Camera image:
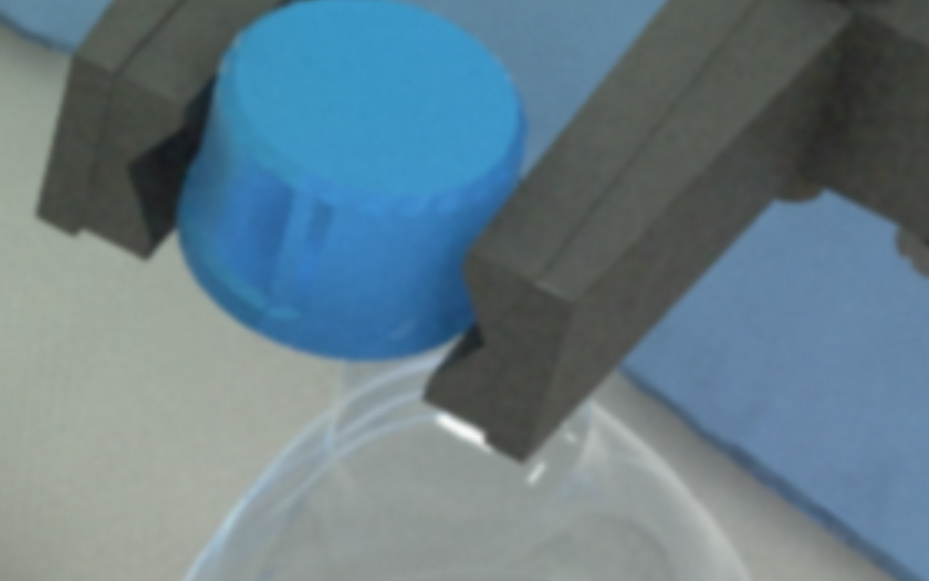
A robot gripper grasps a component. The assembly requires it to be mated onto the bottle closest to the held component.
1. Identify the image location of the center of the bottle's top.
(461, 405)
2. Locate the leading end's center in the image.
(338, 243)
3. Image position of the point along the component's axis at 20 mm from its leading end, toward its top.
(375, 99)
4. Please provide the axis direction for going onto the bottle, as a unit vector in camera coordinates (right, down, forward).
[-0.04, 0.49, 0.87]
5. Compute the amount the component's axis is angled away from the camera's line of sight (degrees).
46.8°
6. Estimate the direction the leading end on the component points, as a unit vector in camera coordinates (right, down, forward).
[-0.23, 0.69, 0.69]
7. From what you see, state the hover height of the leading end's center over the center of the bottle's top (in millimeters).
8.5 mm
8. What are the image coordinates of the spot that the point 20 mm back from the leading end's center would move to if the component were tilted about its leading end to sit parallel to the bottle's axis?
(332, 137)
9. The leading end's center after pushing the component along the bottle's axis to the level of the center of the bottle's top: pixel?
(340, 286)
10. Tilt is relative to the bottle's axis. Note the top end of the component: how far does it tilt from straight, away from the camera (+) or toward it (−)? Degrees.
14.7°
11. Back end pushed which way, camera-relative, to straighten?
Toward the camera.
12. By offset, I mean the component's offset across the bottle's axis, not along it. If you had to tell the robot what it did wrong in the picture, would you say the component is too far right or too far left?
I'd say it's too far left.
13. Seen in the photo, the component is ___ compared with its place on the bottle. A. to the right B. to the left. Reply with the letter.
B
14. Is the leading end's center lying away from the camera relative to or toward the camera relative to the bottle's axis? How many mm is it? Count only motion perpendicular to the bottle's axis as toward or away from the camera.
Away, 14.3 mm
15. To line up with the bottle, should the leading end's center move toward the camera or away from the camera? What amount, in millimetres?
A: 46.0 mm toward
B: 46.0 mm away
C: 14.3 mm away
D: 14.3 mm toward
D
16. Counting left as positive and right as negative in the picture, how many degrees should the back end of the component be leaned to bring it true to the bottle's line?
12.4°
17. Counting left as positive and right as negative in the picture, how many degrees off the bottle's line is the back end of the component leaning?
-12.4°
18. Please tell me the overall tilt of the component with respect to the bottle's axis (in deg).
19.1°
